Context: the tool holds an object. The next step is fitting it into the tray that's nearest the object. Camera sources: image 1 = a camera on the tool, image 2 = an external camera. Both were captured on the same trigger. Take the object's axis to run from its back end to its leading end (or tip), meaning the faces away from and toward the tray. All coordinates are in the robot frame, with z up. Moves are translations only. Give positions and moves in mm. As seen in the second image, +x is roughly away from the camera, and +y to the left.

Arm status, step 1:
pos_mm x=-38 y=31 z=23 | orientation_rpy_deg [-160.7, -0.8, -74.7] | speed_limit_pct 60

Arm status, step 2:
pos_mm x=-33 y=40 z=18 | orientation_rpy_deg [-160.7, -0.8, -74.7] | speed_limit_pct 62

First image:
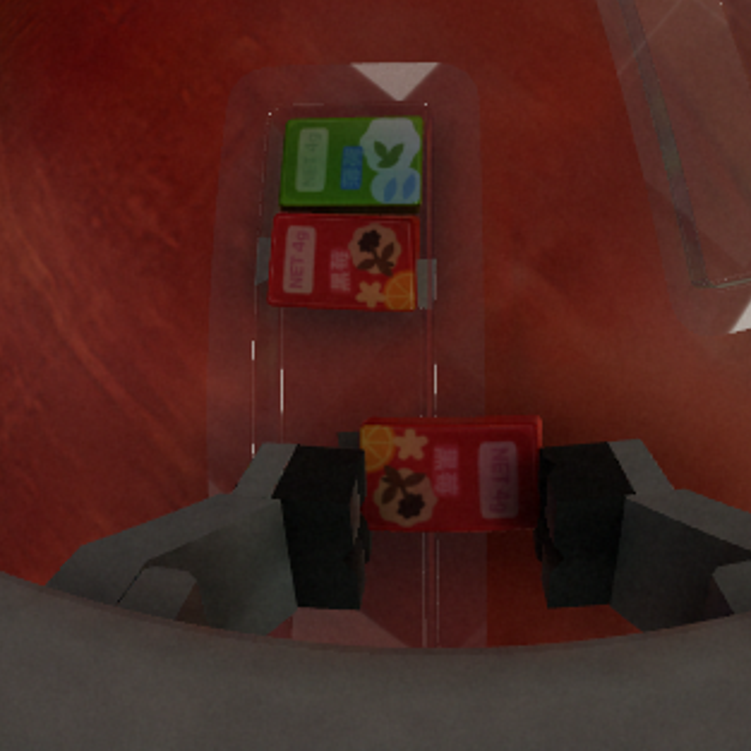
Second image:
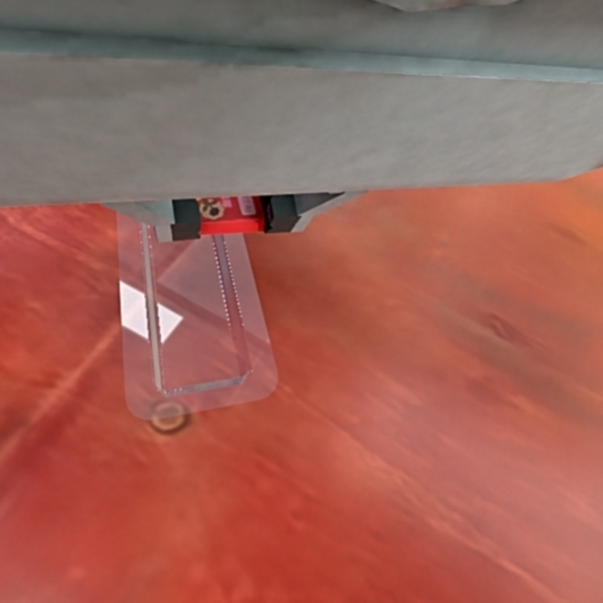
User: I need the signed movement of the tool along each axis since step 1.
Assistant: x=5 y=9 z=-5
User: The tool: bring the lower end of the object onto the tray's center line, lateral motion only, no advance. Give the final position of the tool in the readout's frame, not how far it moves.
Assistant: x=-39 y=57 z=18
